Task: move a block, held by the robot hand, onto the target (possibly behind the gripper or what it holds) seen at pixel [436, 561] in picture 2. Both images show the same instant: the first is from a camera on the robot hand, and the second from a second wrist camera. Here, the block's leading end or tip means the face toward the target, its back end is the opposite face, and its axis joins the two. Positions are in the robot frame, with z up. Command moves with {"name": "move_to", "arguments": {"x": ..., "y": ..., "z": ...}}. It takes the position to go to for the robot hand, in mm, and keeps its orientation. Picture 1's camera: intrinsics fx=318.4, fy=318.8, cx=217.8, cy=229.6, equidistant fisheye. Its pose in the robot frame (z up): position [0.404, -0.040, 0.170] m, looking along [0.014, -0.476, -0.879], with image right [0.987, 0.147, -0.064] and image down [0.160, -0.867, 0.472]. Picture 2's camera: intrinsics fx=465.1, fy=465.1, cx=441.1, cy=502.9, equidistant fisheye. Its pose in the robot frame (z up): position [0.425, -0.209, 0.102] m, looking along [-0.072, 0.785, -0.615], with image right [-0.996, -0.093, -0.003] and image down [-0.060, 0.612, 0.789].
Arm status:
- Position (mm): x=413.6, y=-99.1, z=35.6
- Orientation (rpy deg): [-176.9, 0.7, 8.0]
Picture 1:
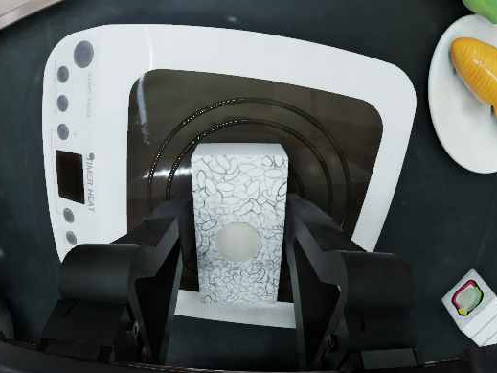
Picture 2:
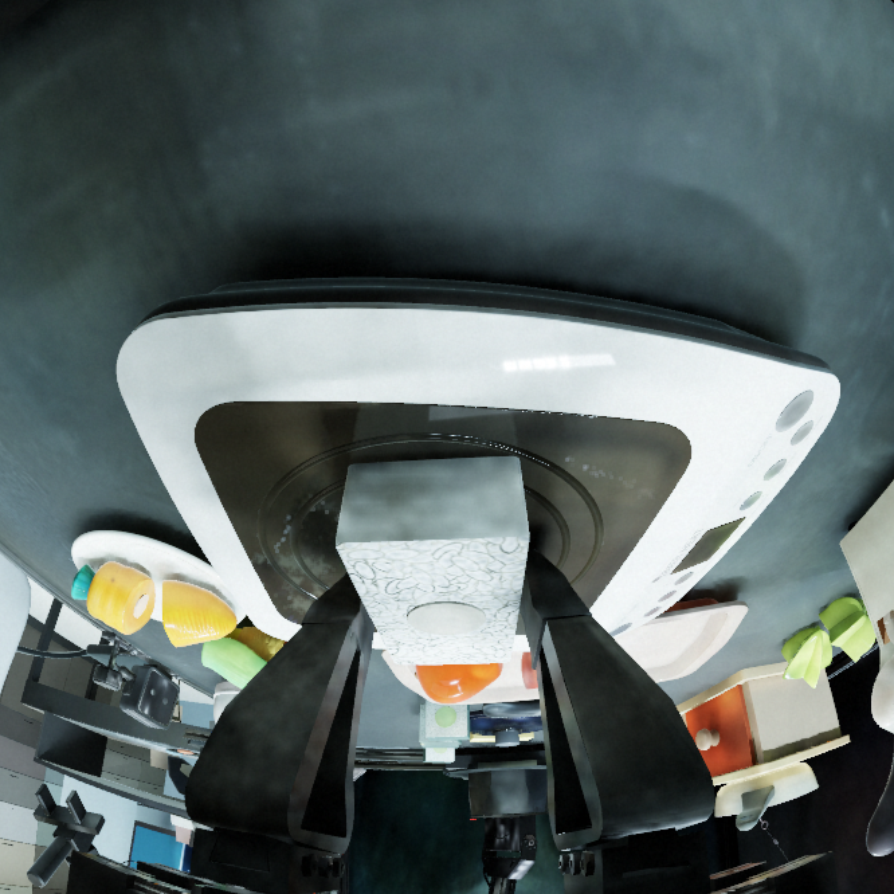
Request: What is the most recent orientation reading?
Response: [-176.9, 0.7, 8.0]
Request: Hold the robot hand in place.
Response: {"name": "move_to", "arguments": {"x": 413.6, "y": -99.1, "z": 35.6}}
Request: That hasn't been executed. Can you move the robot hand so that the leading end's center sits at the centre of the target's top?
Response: {"name": "move_to", "arguments": {"x": 415.3, "y": -91.9, "z": 35.1}}
